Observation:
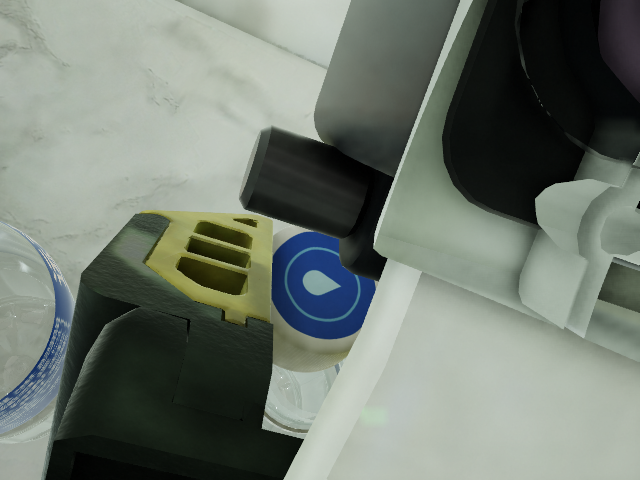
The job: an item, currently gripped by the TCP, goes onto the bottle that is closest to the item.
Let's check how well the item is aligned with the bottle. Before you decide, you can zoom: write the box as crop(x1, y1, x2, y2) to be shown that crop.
crop(80, 120, 440, 480)
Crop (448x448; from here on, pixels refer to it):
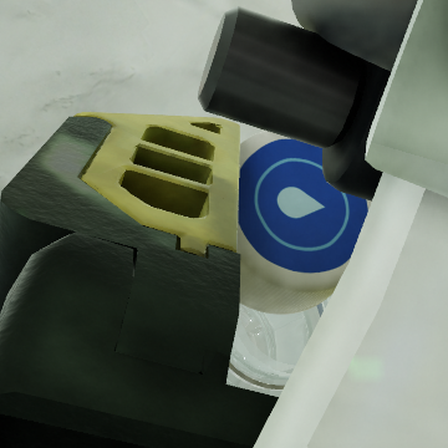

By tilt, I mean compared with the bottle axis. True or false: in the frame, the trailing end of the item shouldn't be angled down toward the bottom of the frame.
False

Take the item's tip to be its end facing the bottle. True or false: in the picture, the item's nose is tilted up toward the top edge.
False

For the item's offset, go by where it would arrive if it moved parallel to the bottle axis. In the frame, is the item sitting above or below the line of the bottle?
Above

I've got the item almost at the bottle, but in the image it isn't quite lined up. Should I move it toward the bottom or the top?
bottom
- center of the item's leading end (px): [274, 233]
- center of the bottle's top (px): [298, 302]
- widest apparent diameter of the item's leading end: 165 px
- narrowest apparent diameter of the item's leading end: 147 px
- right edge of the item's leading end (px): [350, 239]
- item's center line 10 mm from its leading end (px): [292, 214]
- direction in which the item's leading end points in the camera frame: [-0.34, 0.42, 0.84]
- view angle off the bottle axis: 16.5°
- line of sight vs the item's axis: 26.9°
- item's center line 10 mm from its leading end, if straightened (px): [287, 220]
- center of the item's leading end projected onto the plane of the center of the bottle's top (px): [270, 237]
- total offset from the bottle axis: 13.4 mm
